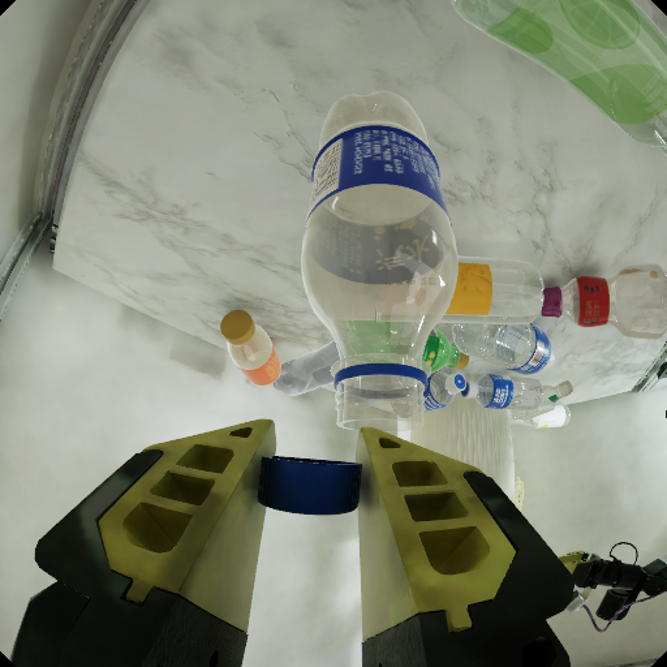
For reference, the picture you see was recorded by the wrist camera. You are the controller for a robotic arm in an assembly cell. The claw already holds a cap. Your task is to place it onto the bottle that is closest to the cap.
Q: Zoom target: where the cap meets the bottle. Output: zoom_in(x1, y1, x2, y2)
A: zoom_in(130, 230, 500, 600)
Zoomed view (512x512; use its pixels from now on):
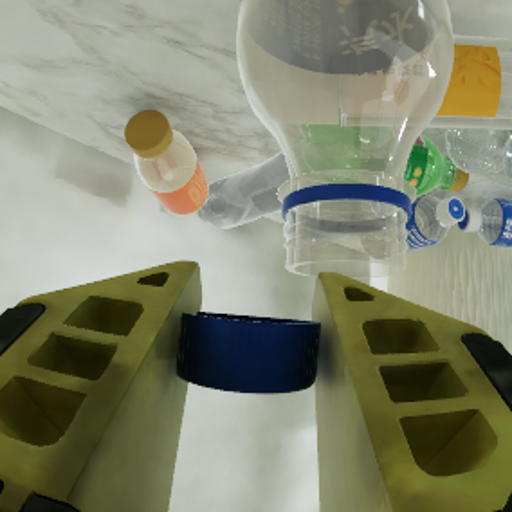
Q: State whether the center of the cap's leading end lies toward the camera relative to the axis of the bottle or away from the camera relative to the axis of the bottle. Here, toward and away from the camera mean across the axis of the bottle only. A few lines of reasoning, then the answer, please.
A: Leading end at (248, 318), bottle at (345, 271)
Gap along the axis ≈ 11.1 mm
Pushed straight on, it lands at (253, 262)
Its miss has a component of 3.2 px toward the camera
Scale that way ≈ 0.76 px/mm
Offset = 3.2 / 0.76 = 4.2 mm
Final answer: Toward
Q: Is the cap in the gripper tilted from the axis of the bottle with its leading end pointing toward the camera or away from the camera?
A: Toward
